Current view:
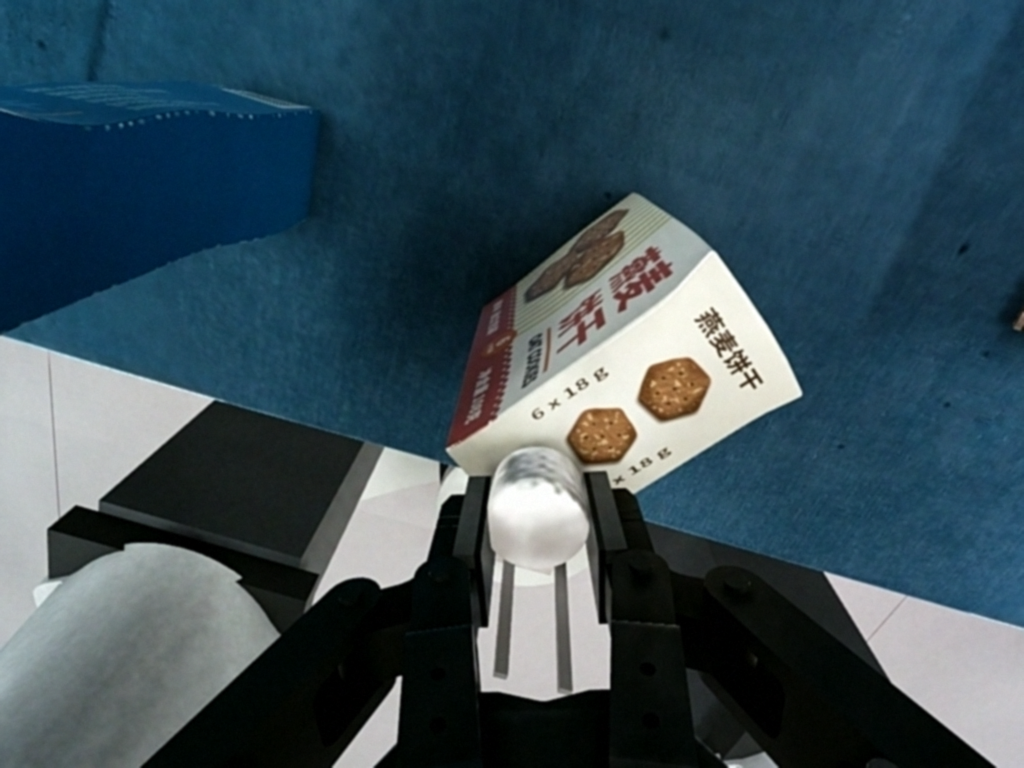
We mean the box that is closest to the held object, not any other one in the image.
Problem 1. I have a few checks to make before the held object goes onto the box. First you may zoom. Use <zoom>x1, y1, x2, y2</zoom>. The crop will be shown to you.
<zoom>360, 260, 710, 610</zoom>
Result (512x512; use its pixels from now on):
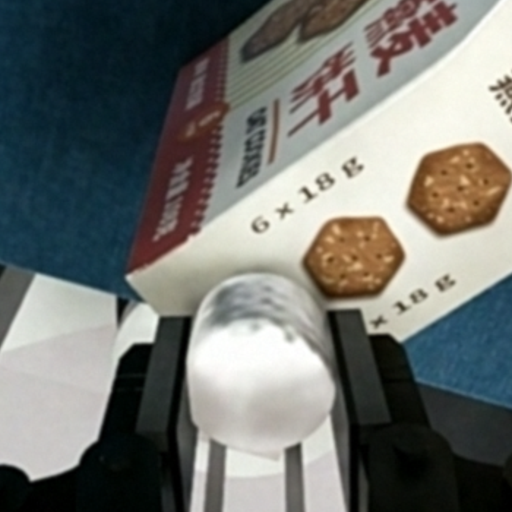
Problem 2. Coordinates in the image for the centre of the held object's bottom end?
(259, 325)
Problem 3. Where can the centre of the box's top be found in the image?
(326, 278)
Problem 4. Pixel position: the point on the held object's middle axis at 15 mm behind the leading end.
(257, 372)
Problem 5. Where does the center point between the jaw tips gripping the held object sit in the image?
(262, 371)
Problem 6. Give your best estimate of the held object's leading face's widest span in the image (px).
126
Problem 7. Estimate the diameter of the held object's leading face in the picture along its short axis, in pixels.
104
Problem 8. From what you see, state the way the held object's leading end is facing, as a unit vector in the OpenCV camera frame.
[0.06, -0.43, 0.90]
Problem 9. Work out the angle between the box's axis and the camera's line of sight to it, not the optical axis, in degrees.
32
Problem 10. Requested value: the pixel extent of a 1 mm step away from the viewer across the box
4.2
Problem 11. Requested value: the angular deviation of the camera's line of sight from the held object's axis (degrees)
35
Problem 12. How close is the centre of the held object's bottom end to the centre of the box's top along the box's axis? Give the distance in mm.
6.8 mm
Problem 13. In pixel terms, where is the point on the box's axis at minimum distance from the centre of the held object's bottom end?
(328, 296)
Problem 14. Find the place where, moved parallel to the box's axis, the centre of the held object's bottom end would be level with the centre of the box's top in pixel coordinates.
(259, 306)
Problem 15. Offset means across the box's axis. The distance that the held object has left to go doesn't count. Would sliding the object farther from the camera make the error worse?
Yes
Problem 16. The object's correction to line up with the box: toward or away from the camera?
Toward
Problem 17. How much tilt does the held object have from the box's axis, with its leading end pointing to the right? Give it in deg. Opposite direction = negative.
+1
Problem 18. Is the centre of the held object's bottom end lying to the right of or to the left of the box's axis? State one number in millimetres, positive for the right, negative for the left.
-14.0
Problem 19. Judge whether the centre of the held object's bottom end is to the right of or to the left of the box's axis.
Left
